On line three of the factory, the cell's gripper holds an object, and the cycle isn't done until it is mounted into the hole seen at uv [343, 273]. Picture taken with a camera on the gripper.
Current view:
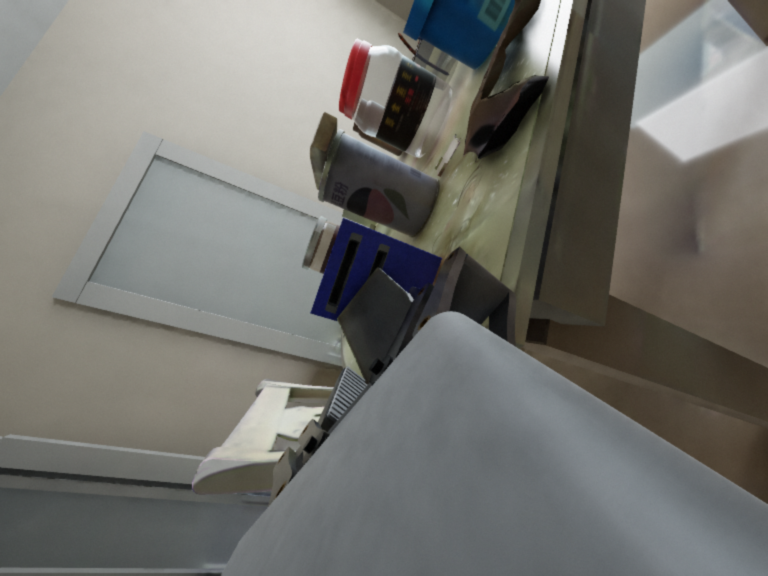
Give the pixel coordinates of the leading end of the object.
[358, 294]

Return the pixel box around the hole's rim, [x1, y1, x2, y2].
[327, 238, 359, 307]

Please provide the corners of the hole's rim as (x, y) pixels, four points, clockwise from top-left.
[350, 238], [359, 242], [336, 307], [327, 304]

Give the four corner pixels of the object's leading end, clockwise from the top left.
[377, 266], [381, 269], [340, 320], [336, 318]

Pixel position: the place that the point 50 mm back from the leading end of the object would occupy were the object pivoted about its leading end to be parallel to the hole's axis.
[365, 303]

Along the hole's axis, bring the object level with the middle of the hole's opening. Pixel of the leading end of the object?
[357, 293]

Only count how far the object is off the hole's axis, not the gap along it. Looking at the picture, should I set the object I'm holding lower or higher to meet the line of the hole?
higher

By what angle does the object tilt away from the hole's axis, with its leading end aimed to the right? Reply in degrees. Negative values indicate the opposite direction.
-11

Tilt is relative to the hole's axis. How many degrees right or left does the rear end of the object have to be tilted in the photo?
11° left.

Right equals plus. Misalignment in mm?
14.9 mm

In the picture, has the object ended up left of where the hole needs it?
No

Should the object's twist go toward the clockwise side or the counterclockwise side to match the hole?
counterclockwise

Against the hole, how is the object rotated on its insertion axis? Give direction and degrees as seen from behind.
Clockwise 16°

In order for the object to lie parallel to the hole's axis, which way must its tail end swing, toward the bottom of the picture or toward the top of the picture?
Up

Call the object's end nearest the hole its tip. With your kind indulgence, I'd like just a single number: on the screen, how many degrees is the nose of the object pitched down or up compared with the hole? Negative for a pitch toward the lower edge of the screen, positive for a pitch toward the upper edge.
+18°
